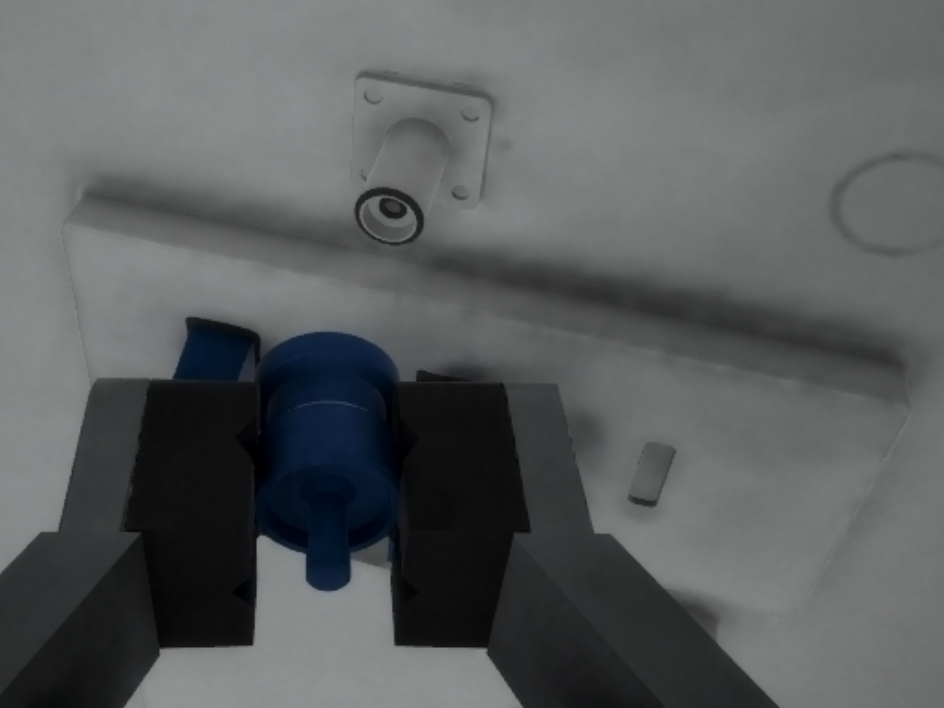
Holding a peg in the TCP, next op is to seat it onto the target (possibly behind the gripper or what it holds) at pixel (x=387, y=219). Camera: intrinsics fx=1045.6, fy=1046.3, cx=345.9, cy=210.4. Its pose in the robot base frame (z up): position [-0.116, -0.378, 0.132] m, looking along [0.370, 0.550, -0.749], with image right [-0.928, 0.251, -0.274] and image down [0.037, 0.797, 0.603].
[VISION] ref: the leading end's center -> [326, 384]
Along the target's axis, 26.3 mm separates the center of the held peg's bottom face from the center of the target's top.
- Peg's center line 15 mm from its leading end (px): [326, 507]
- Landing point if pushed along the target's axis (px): [391, 220]
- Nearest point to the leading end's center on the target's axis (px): [322, 382]

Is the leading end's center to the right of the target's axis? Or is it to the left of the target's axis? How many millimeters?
0.4 mm right

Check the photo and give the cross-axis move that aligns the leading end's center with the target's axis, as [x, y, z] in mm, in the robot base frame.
[0.4, -0.2, 0.0]

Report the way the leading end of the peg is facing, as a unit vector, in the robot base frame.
[0.30, 0.00, -0.95]

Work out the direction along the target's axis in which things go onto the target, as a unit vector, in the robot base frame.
[0.00, 0.00, -1.00]

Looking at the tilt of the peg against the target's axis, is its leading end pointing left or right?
Left

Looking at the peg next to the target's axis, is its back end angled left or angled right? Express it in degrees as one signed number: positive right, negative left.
15

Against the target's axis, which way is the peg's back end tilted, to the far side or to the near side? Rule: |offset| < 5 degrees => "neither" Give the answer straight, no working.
Near side

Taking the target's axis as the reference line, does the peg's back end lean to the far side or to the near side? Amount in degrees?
9 degrees to the near side
